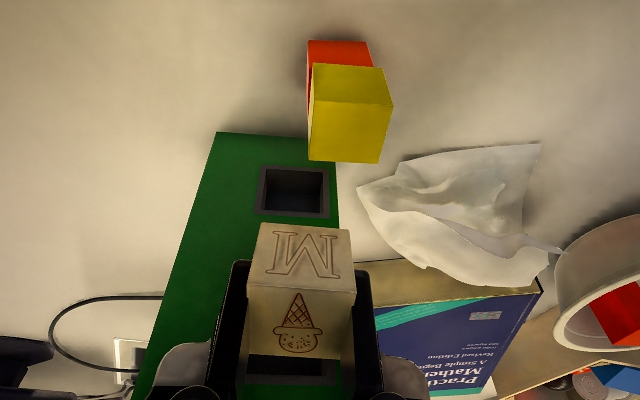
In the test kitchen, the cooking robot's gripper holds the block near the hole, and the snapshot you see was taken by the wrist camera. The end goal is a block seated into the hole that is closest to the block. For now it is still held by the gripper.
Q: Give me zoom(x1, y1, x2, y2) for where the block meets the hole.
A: zoom(190, 180, 410, 400)
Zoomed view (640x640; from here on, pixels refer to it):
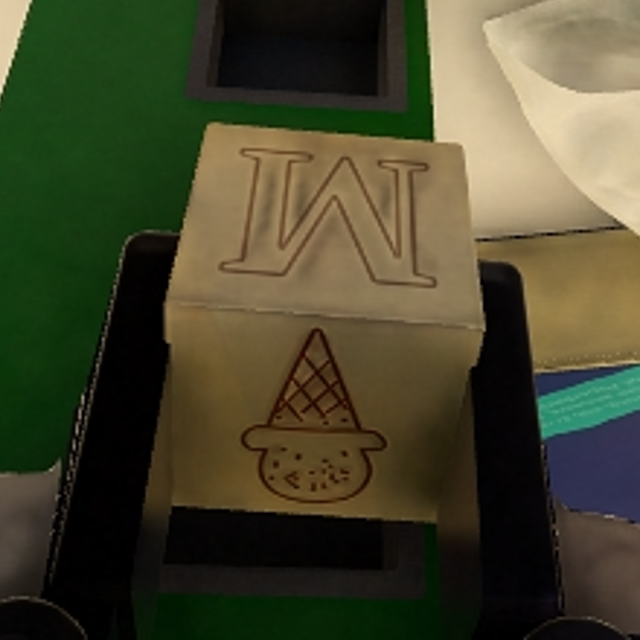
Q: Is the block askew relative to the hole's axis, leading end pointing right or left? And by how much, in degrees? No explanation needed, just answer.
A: 0°
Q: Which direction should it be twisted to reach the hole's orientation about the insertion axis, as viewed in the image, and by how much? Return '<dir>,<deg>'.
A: counterclockwise,2
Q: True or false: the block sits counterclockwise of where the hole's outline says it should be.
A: False.
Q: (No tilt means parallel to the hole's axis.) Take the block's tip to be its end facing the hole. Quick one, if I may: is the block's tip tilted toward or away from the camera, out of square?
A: Toward
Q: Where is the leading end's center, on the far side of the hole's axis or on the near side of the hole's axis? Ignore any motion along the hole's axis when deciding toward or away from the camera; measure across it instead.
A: near side
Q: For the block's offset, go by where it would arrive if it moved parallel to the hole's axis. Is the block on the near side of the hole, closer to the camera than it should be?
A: Yes
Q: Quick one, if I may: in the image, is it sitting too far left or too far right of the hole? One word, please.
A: right
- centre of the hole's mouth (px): (276, 442)
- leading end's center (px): (311, 406)
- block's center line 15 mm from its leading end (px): (320, 313)
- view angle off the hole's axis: 24°
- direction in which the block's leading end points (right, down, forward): [-0.11, 0.85, 0.52]
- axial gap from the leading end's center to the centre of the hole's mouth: 13.4 mm
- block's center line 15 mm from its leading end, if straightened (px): (318, 342)
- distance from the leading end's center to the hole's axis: 4.0 mm
